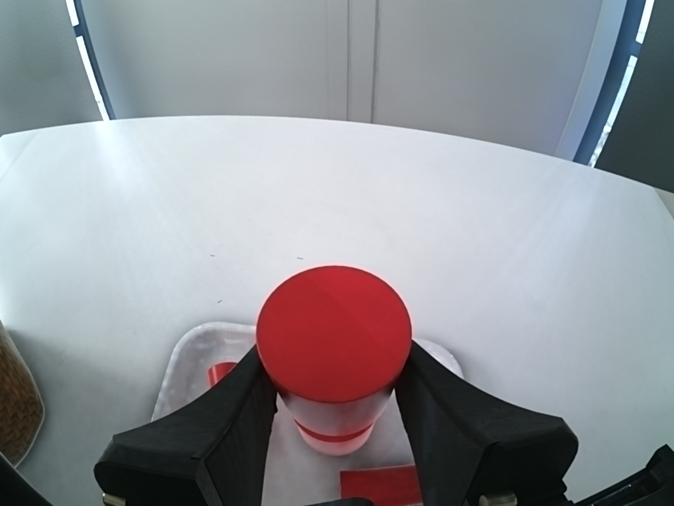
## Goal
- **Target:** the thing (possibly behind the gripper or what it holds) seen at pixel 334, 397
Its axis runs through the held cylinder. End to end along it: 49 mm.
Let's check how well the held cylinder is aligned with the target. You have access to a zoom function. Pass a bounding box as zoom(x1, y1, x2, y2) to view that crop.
zoom(240, 280, 430, 470)
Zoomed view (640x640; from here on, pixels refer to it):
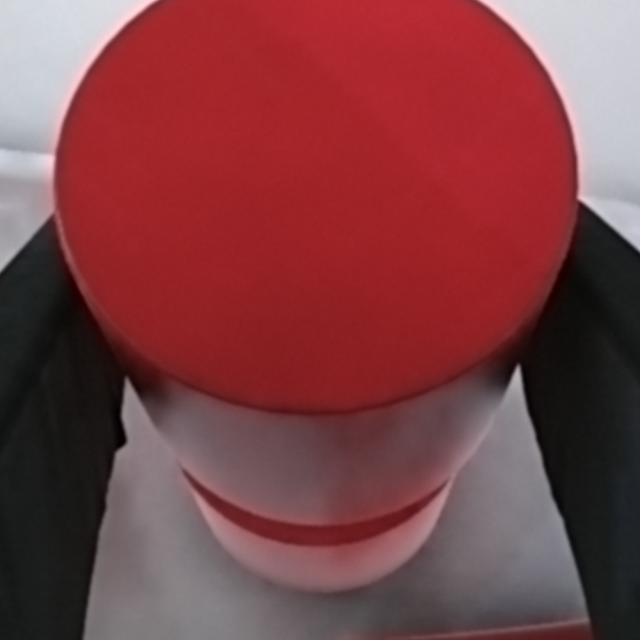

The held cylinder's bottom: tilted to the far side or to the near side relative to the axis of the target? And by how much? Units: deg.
Far side, 1°

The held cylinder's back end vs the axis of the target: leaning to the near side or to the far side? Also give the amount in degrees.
Near side, 1°

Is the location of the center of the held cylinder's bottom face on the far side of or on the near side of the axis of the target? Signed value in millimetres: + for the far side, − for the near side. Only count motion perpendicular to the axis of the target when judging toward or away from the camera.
-2.6

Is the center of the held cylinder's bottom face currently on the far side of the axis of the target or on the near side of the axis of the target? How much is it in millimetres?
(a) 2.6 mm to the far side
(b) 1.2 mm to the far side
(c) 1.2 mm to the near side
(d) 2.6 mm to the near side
d

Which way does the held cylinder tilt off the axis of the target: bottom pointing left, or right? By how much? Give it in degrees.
0°
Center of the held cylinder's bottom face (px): (322,346)
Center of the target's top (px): (318,395)
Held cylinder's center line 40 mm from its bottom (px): (316,203)
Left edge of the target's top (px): (160,397)
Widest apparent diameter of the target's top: 312 px
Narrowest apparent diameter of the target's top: 287 px
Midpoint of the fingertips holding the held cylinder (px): (318,283)
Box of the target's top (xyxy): [164, 255, 474, 544]
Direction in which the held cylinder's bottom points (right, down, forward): [0.01, 0.65, 0.76]
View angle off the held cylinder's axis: 19°
